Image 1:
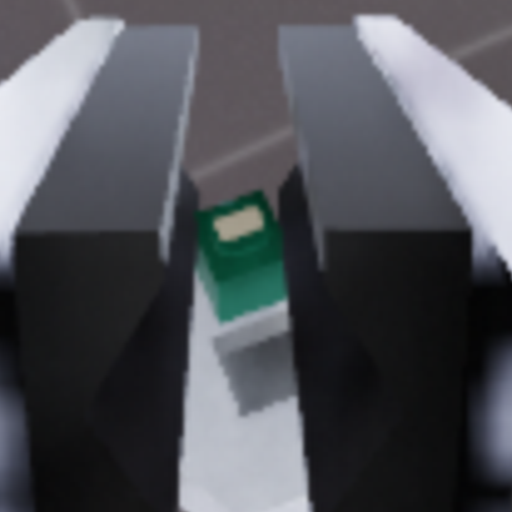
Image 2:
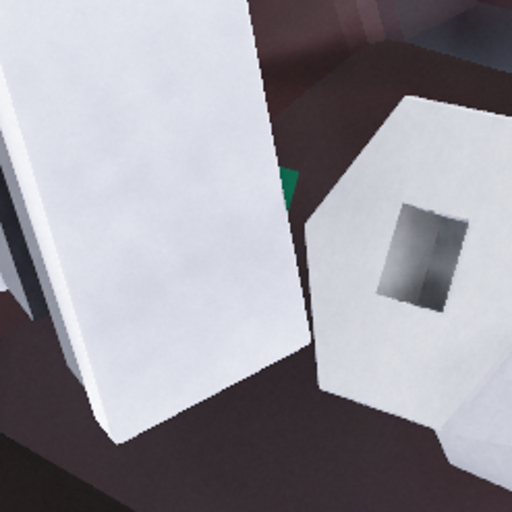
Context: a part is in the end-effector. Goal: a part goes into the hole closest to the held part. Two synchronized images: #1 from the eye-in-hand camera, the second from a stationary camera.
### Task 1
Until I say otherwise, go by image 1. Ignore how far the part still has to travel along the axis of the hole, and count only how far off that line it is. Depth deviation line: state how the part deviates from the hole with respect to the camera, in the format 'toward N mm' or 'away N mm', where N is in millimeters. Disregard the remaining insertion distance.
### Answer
toward 1.5 mm
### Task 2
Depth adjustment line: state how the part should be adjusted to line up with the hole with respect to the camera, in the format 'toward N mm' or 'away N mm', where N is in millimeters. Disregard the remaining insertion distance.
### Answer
away 1.5 mm
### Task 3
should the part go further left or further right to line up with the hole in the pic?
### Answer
further right
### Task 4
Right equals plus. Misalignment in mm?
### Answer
-2.5 mm
